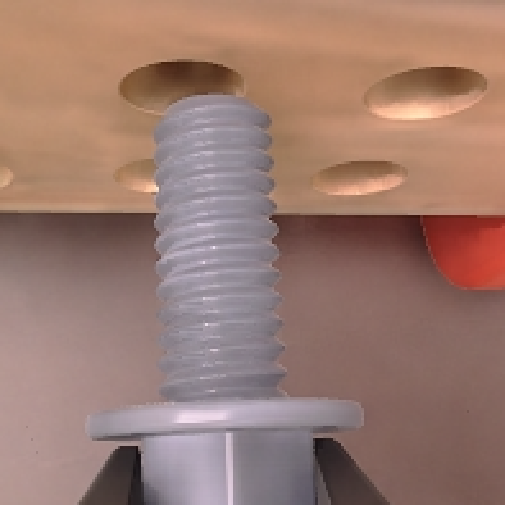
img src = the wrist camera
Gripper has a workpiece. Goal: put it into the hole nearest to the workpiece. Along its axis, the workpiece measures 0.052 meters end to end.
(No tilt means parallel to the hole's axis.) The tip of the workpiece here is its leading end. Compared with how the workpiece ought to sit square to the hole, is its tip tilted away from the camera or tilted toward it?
Toward it

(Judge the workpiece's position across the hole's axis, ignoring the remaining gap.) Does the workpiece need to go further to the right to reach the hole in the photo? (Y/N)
N

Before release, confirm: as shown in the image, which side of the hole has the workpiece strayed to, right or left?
Right

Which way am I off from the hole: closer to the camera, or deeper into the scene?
Closer to the camera.

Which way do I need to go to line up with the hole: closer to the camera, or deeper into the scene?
Deeper into the scene.
